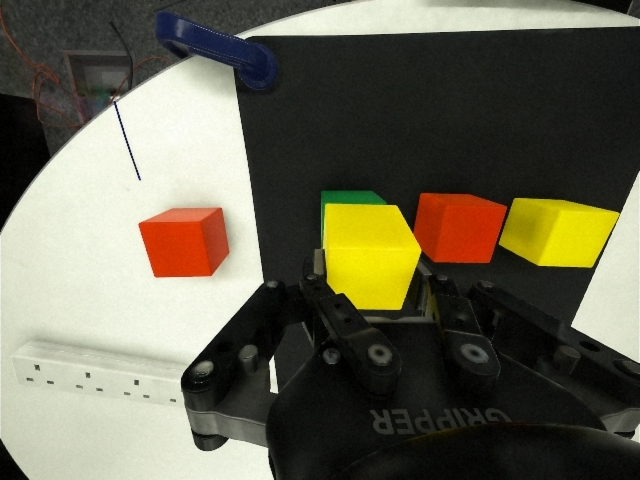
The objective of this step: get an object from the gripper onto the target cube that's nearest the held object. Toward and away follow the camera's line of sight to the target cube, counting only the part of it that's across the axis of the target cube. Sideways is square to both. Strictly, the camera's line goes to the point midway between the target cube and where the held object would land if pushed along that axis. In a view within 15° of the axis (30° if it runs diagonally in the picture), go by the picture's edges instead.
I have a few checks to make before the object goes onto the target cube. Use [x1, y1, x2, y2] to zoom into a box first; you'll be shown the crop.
[280, 130, 450, 300]
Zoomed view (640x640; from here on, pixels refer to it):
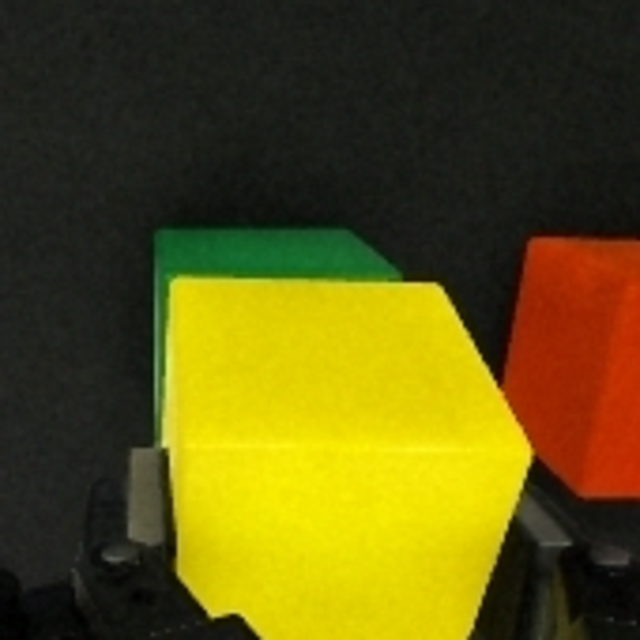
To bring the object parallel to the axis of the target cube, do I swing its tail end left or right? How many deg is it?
Right, 7°
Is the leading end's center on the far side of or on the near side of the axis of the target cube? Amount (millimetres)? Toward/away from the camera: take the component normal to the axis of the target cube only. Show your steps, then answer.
Leading end at (290, 389), target cube at (276, 387)
Gap along the axis ≈ 13.6 mm
Pushed straight on, it lands at (279, 367)
Its miss has a component of 16.6 px to the near side
Scale that way ≈ 4.41 px/mm
Offset = 16.6 / 4.41 = 3.8 mm
Final answer: Near side, 3.8 mm
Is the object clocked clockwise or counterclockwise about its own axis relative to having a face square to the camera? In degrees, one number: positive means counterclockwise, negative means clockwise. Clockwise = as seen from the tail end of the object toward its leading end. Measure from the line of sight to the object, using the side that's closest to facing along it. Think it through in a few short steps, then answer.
Across its leading end, its midline runs from (164, 387) to (415, 391)
Square to the camera, that would run from (168, 418) to (416, 359)
So it's rolled about 18° clockwise
Final answer: -18
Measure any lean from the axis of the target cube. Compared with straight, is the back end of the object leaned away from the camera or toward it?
Away from the camera
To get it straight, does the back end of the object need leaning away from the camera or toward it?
Toward the camera
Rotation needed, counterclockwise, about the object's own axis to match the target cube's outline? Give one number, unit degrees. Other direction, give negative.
+1
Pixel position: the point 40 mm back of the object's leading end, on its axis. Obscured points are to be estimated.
(324, 530)
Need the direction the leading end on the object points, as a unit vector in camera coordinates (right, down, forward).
[-0.01, -0.59, 0.81]
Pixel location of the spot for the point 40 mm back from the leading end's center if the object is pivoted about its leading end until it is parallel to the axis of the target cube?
(332, 478)
